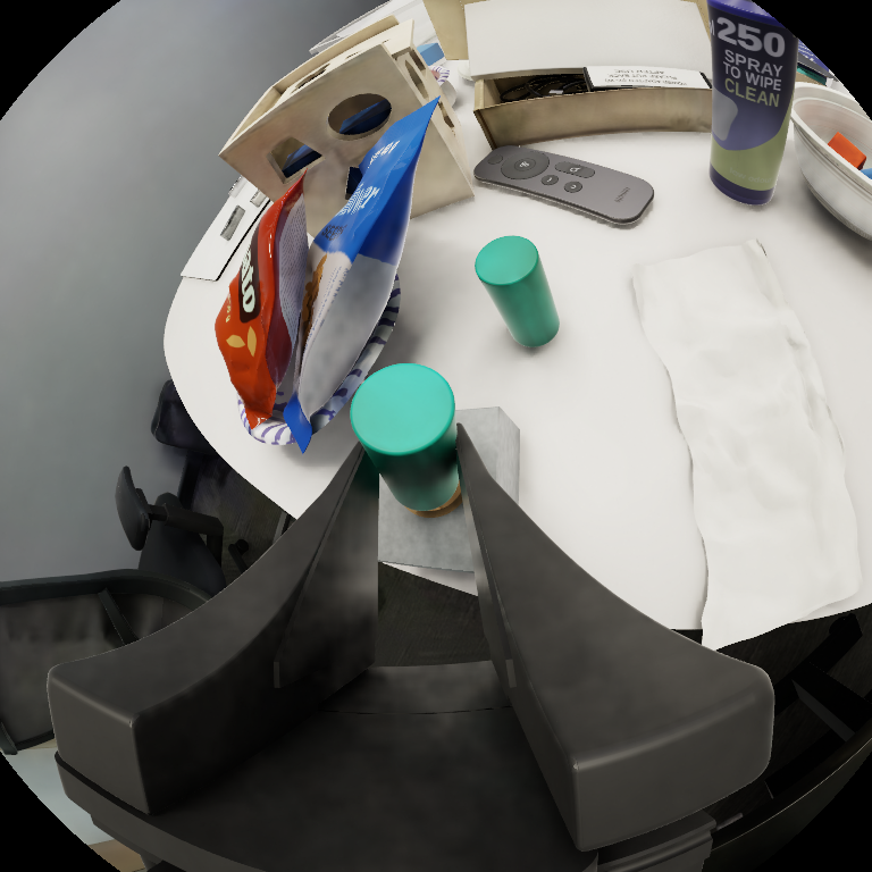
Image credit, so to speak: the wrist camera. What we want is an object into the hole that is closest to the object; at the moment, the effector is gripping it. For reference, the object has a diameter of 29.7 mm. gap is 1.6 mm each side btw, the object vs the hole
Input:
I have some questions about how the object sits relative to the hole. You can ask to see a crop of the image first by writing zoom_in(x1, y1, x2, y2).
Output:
zoom_in(190, 340, 500, 650)
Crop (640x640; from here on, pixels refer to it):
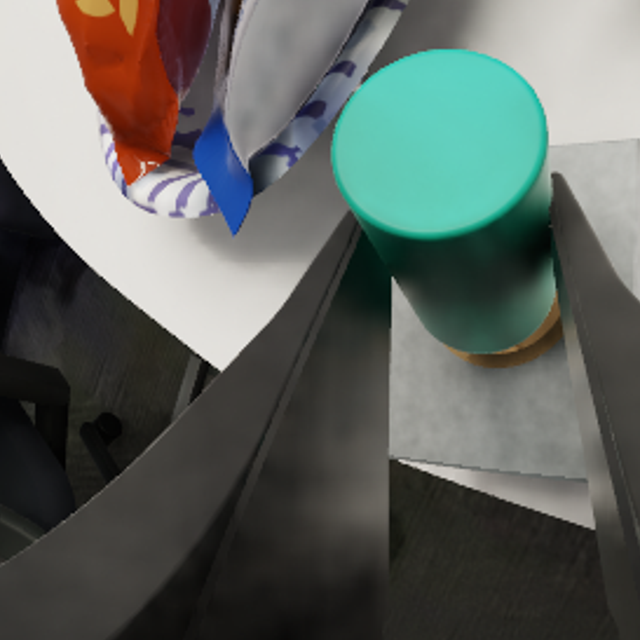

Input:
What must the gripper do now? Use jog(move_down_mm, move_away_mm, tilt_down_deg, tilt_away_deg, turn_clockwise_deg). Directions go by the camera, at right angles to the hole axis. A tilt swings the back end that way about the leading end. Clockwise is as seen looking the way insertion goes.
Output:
jog(-2.6, 1.0, 17, 16, 0)
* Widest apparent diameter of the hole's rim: 154 px
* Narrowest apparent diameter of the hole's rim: 136 px
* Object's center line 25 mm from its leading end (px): [468, 236]
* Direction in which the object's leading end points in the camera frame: [0.08, 0.43, 0.90]
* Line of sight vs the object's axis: 20.3°
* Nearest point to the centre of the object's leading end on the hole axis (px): [483, 270]
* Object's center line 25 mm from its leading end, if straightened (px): [418, 264]
